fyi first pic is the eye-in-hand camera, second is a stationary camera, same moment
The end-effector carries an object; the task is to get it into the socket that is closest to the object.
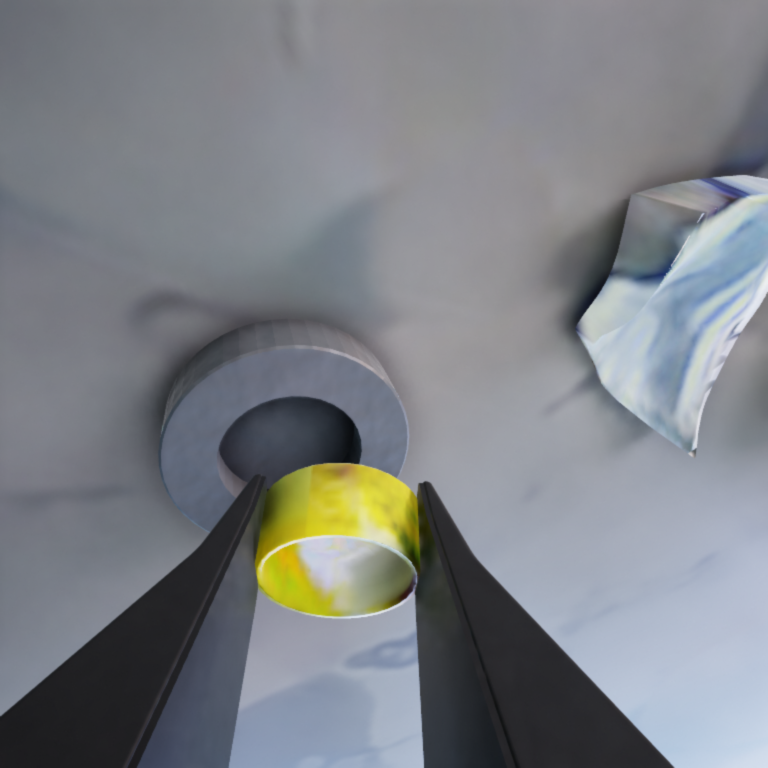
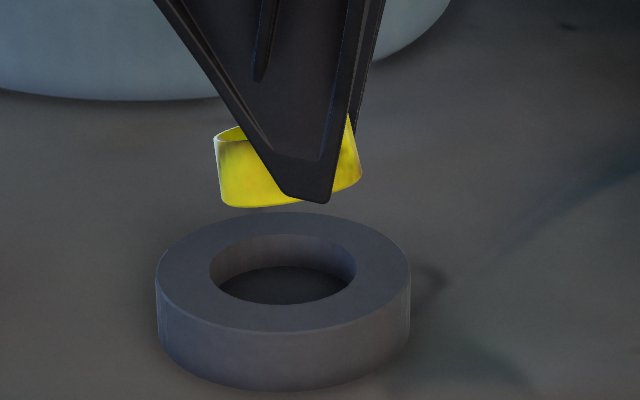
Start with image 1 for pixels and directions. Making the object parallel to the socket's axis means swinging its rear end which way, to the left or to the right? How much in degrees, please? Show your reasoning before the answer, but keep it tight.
Leading end at x=342, y=511
10 mm back along its center line: x=339, y=548
If it were straight, that would be at x=350, y=542
The difference has a component of 11.7 px to the left
At about 4.41 px/mm, that's 11.7 / 4.41 = 2.7 mm
Its rear end leans asin(2.7 / 10) = 16° that way, so its leading end points to the right
Answer: right, 16°

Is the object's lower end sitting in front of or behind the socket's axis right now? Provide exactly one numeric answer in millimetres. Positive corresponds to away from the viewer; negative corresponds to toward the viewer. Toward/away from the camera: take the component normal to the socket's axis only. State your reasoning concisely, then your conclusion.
Image 1: leading end at x=342, y=511, socket at x=291, y=457
Image 2: leading end at x=292, y=189, socket at x=282, y=268
Let g be the gap along the axis, d the offset away from image 1's camera, and s the offset to the right in image 1
s ≈ 9.8 mm
In image 1 it looks 15.3 mm out along the axis: 0.61 g + 0.79 d - 0.04 s = 15.3
In image 2 it looks 21.2 mm out along the axis: 0.88 g - 0.01 d - 0.48 s = 21.2
Solving: g = 29.4 mm, d = -2.8 mm
Answer: -2.8

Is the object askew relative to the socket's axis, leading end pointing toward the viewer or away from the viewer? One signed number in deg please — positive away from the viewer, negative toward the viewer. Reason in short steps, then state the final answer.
If it were straight, the object would be seen about 45° from end-on
It's seen about 55° from end-on
Its rear end leans 55 - 45 = 10° away from the viewer, so its leading end points toward the viewer
Answer: -10

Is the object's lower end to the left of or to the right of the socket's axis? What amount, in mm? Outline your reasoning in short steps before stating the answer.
Leading end at x=342, y=511, socket at x=291, y=457
Gap along the axis ≈ 29.4 mm
Pushed straight in, it lands at x=323, y=442
Its miss has a component of 34.1 px to the right
Scale that way ≈ 3.47 px/mm
Offset = 34.1 / 3.47 = 9.8 mm
Answer: right, 9.8 mm
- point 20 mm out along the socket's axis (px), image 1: x=300, y=504
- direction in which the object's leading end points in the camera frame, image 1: [0.00, -0.65, 0.76]
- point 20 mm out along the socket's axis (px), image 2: x=281, y=204
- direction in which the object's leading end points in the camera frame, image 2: [0.18, 0.96, 0.19]
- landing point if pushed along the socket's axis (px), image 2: x=294, y=284

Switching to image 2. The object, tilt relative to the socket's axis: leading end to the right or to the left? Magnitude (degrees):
right, 9°

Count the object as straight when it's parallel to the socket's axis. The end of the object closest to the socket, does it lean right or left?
It leans right.

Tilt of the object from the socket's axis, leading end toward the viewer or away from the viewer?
toward
